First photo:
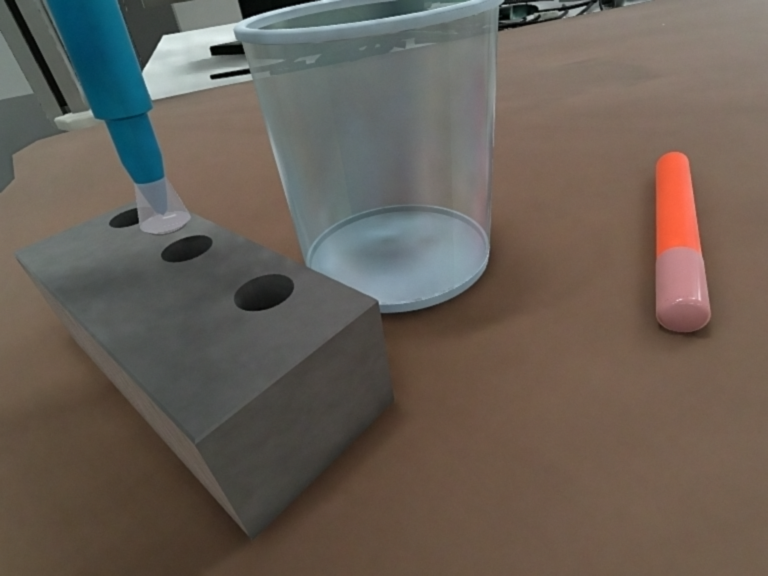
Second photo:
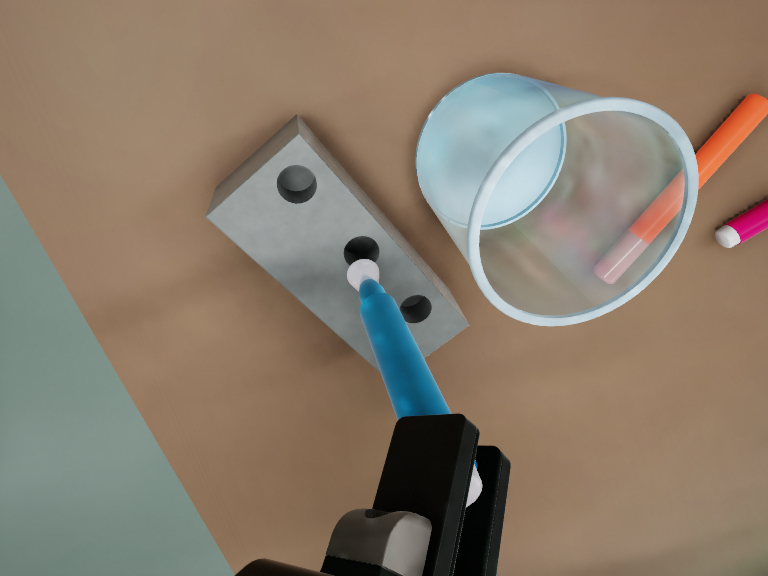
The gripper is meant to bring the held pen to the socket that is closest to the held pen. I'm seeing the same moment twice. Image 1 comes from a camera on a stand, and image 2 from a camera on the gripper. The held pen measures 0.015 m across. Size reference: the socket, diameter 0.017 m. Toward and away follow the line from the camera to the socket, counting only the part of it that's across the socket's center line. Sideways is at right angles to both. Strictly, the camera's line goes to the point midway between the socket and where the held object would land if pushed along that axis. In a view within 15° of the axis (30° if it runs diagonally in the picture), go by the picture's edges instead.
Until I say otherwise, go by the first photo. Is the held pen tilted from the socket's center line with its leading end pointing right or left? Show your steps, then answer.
Leading end at (168, 227)
50 mm back along its center line: (101, 50)
If it were straight, that would be at (89, 53)
The difference has a component of 12.2 px right
At about 4.31 px/mm, that's 12.2 / 4.31 = 2.8 mm
Its back end leans asin(2.8 / 50) = 3° that way, so its leading end points left
Answer: left
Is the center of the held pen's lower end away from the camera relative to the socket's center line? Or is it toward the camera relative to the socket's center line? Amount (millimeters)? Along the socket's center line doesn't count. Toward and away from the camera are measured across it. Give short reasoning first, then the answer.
The first photo: leading end at (168, 227), socket at (187, 248)
The second photo: leading end at (362, 272), socket at (361, 252)
Let g be the gap along the axis, d the offset away from the first photo's camera, and s the offset to the right in the first photo
s ≈ -2.8 mm
In the first photo it looks 8.0 mm out along the axis: 0.9 g + 0.44 d = 8.0
In the second photo it looks 8.6 mm out along the axis: 0.45 g - 0.89 d - 0.09 s = 8.6
Solving: g = 10.8 mm, d = -3.9 mm
Answer: toward, 3.9 mm
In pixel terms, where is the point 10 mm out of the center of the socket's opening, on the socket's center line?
(175, 222)
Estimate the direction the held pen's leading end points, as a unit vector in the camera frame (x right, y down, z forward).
[0.08, 0.83, 0.56]
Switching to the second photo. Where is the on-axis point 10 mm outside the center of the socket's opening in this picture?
(364, 262)
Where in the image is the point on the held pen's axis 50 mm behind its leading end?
(386, 329)
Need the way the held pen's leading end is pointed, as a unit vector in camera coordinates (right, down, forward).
[-0.22, -0.45, 0.87]
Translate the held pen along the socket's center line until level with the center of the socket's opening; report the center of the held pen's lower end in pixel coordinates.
(359, 261)
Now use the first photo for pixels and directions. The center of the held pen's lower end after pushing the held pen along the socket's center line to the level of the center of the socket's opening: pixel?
(181, 256)
